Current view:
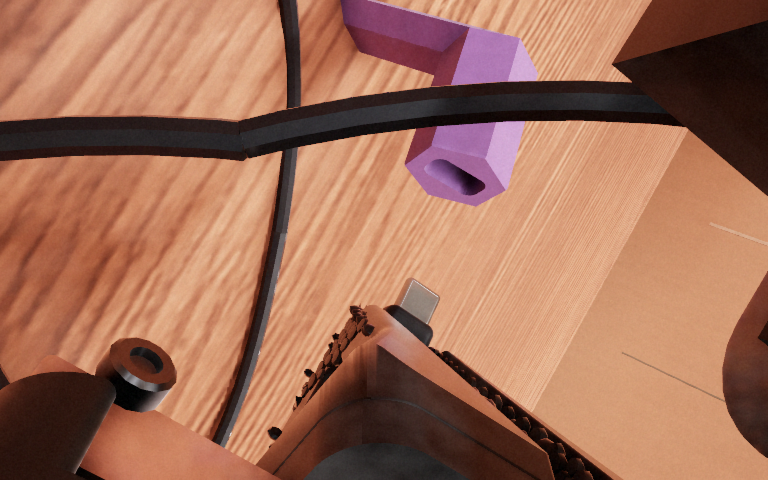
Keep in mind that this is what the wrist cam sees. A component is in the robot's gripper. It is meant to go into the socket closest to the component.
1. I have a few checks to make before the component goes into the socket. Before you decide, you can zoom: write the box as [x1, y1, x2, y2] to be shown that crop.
[350, 60, 600, 310]
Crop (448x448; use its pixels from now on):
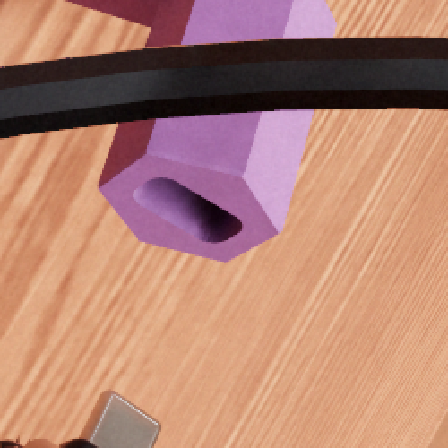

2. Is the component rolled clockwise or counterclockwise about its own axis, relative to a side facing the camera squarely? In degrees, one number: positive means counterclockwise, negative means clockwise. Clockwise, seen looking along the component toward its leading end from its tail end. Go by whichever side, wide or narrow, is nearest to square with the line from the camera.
-22

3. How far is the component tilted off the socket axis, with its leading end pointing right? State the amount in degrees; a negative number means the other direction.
8

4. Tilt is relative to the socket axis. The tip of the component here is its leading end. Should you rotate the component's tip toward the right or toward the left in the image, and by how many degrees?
Toward the left, 8°

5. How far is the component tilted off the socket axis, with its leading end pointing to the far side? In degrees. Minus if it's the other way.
-1

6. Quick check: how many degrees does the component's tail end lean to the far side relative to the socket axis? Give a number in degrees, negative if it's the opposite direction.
1

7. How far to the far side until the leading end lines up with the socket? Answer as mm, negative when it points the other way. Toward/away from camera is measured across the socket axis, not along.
-2.1

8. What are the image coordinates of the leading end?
(134, 405)

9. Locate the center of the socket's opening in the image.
(187, 211)

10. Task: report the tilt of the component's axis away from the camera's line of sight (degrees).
68

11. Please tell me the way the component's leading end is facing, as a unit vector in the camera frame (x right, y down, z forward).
[0.42, -0.81, 0.40]

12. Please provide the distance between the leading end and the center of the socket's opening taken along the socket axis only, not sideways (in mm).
25.3

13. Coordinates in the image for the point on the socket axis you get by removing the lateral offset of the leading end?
(131, 397)

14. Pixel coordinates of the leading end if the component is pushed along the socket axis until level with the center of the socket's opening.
(189, 221)
